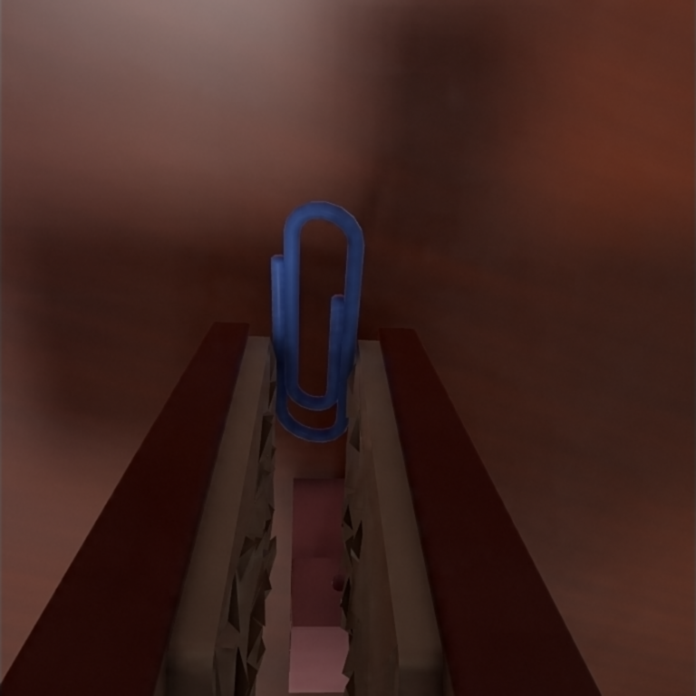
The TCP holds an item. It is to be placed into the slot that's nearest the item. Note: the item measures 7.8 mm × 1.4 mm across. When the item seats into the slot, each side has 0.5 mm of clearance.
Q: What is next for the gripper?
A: Swing the item's back end 4° toward the viewer, pivoting on its leading end. Twist it 15° anticlockwise, as seen from its back end. Move the item 8.3 mm to the right and 0.6 mm toward the viewer. Then slide it straight in.
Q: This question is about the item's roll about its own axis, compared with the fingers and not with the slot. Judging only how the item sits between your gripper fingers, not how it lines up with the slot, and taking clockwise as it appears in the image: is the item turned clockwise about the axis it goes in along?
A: Yes
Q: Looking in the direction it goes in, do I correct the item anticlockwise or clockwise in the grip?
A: anticlockwise
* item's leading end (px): [310, 439]
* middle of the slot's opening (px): [364, 582]
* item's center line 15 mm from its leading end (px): [314, 330]
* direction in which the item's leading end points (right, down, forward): [-0.06, 0.73, 0.68]
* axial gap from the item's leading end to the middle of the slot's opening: 29.7 mm
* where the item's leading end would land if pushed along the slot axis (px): [302, 570]
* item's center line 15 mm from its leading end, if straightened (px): [316, 338]
